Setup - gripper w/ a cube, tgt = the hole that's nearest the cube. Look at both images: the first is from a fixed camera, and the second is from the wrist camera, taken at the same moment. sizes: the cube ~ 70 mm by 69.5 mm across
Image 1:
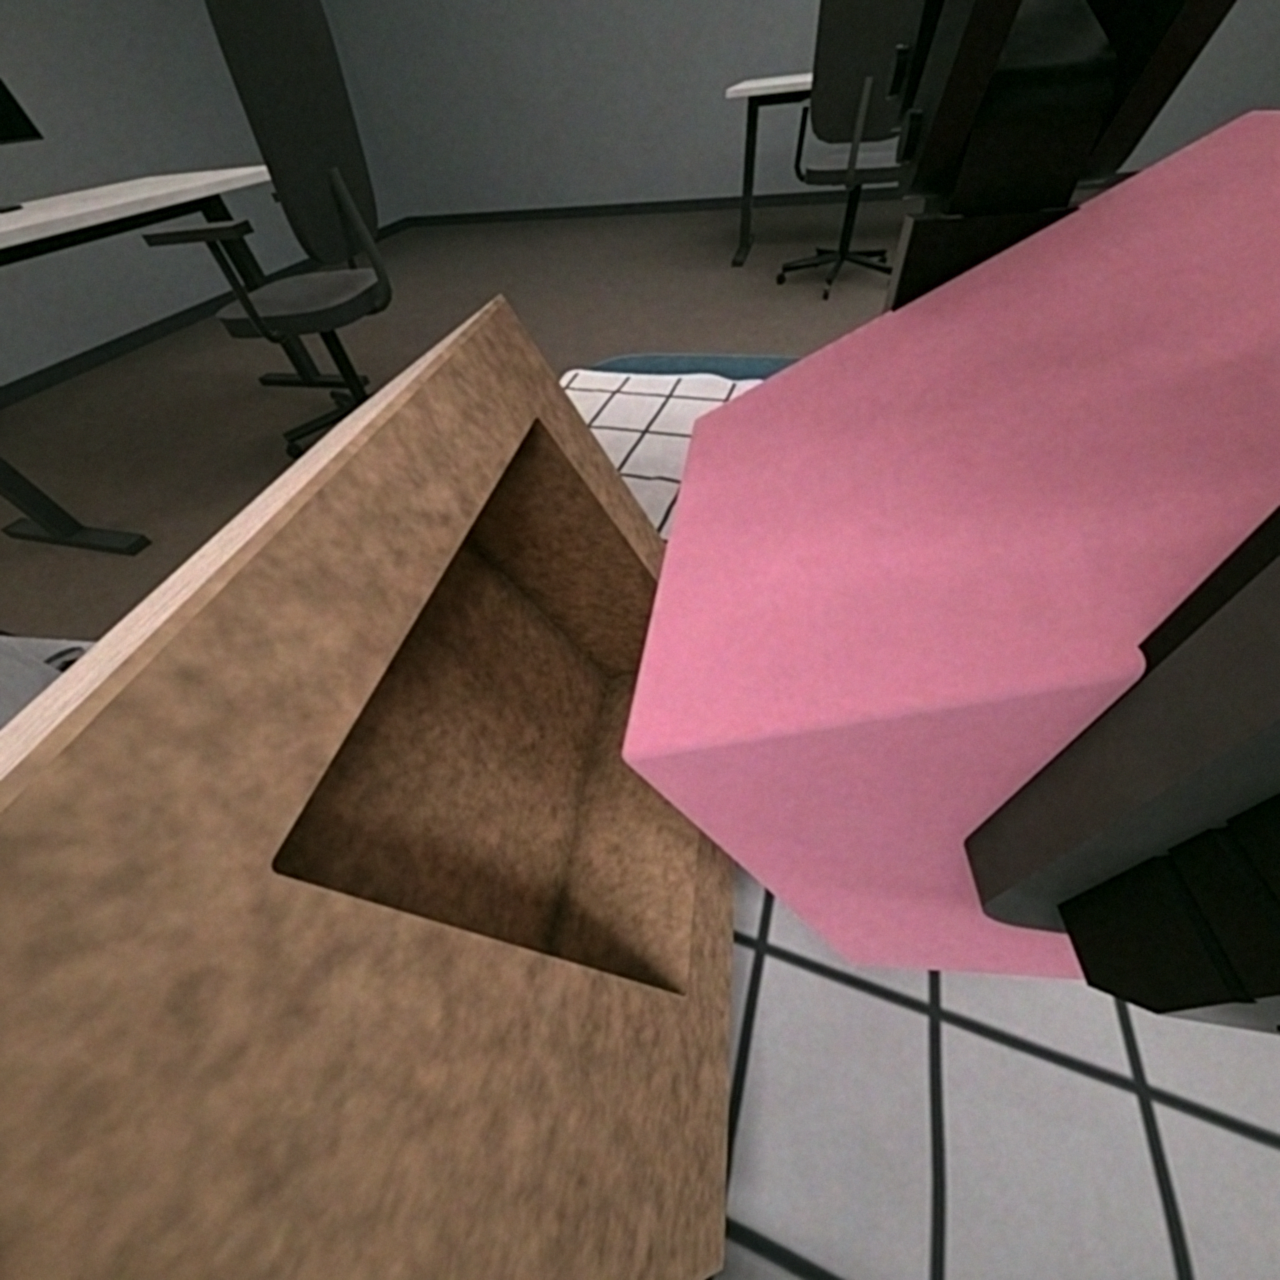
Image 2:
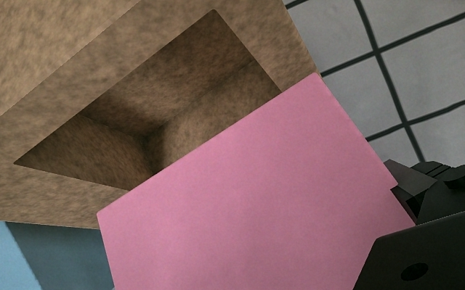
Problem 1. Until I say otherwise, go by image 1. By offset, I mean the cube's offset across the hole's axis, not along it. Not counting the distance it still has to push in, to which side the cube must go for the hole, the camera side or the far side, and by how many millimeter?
To the camera side, 17.2 mm.
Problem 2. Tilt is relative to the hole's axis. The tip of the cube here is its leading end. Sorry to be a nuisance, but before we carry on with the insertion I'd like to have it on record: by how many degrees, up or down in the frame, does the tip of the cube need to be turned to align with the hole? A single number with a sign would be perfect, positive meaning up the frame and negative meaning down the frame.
+3°
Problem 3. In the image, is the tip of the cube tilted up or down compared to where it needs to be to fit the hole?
down
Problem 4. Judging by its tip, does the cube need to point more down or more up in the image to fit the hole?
up
